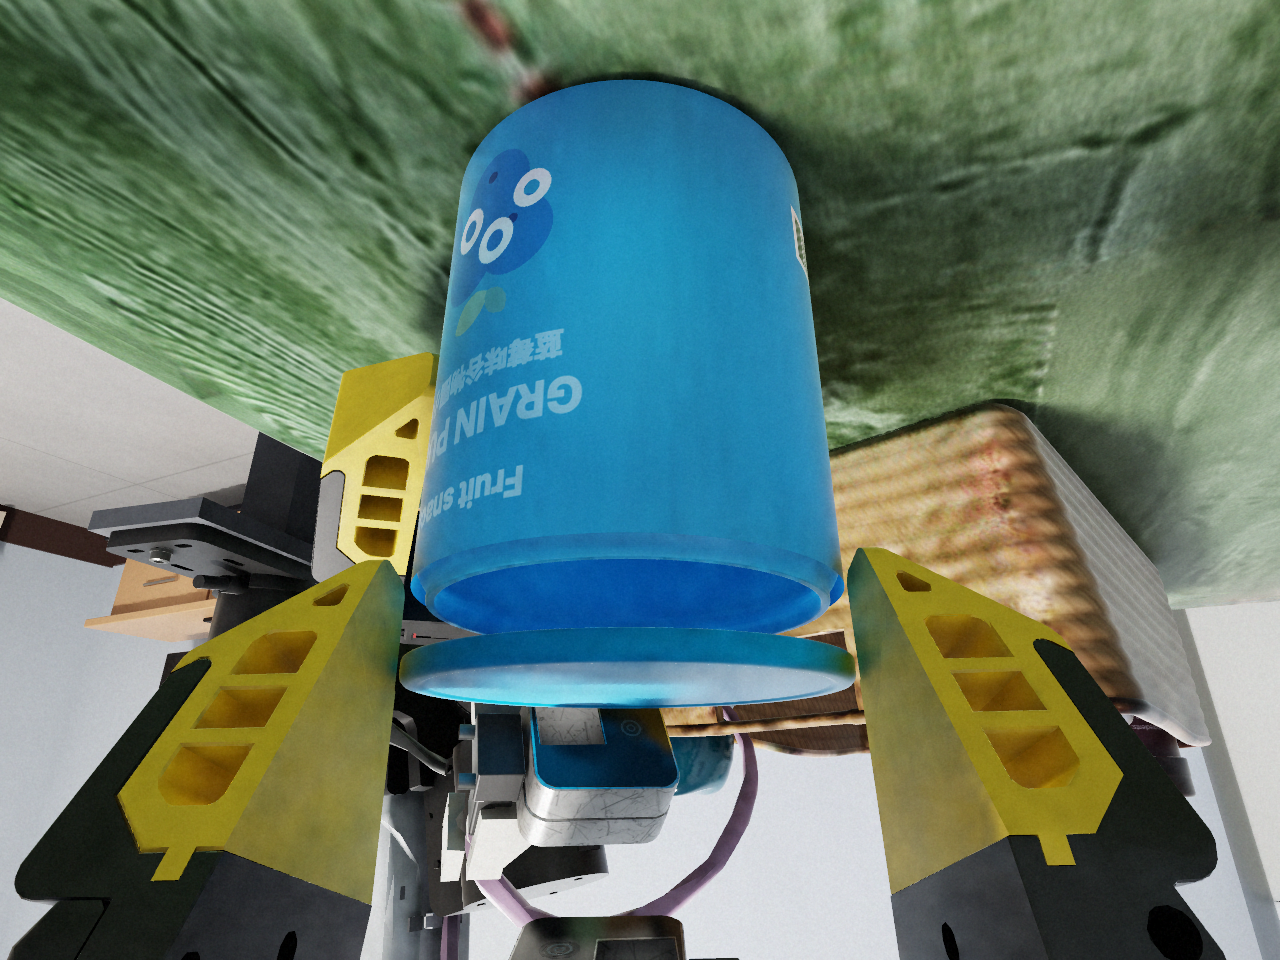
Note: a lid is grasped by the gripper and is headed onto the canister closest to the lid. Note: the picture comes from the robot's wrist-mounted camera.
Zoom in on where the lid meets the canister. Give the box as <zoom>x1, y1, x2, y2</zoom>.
<zoom>250, 170, 1040, 960</zoom>
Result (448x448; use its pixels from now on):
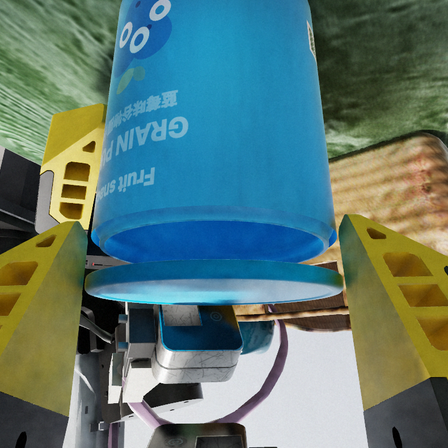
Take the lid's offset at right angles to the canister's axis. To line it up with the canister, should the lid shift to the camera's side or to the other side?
the camera's side
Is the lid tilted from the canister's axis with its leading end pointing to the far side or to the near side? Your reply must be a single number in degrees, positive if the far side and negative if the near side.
-1
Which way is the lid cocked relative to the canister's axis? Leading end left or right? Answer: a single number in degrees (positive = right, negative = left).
0
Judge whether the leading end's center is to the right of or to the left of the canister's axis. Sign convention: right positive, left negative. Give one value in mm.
0.1
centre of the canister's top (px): (214, 252)
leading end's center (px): (214, 281)
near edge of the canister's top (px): (214, 218)
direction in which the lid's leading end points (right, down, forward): [0.00, -0.93, 0.38]
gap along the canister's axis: 10.5 mm
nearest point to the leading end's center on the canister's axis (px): (214, 278)
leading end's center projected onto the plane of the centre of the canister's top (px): (214, 256)
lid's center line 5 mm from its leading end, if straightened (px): (214, 294)
